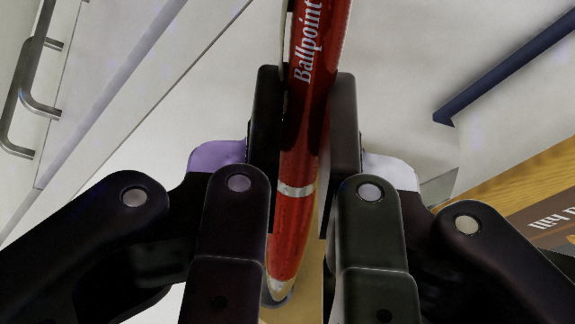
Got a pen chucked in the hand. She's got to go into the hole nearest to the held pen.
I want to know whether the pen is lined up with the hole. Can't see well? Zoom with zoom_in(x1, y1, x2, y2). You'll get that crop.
zoom_in(160, 154, 330, 324)
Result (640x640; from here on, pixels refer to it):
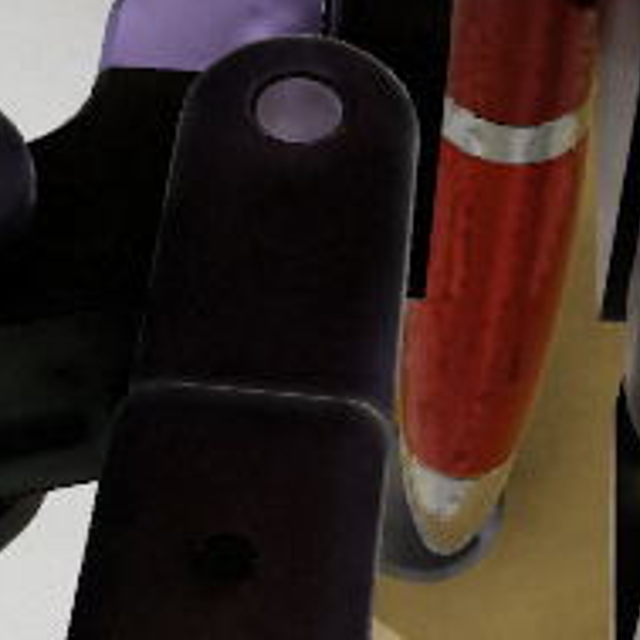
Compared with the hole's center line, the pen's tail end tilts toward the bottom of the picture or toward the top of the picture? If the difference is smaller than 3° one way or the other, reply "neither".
up
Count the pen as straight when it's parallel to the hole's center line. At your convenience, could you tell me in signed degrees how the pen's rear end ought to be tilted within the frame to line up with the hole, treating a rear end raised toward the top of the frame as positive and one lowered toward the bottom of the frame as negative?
-22°
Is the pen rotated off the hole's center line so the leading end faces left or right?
left
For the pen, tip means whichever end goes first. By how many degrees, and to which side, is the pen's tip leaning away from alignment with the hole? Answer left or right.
4 degrees, left
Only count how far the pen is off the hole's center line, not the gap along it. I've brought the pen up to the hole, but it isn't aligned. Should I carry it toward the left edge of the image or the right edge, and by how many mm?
The left edge, 1.9 mm
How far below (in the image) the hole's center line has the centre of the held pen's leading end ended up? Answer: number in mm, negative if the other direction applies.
+3.7
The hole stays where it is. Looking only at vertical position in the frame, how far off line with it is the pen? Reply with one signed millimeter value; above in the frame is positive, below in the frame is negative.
-3.7 mm
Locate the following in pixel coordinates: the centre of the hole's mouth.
[422, 500]
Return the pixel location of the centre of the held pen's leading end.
[443, 538]
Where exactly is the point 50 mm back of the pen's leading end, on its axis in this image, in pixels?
[505, 134]
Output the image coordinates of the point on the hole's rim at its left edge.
[351, 500]
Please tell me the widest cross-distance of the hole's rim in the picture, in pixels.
142 px
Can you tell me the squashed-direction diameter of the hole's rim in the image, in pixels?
138 px
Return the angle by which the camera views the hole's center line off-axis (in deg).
15°
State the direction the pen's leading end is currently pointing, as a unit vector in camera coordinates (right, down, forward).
[-0.10, 0.73, 0.67]
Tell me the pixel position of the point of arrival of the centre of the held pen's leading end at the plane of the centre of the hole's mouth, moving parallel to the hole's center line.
[443, 542]
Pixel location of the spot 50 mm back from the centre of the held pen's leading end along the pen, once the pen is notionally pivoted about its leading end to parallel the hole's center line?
[461, 358]
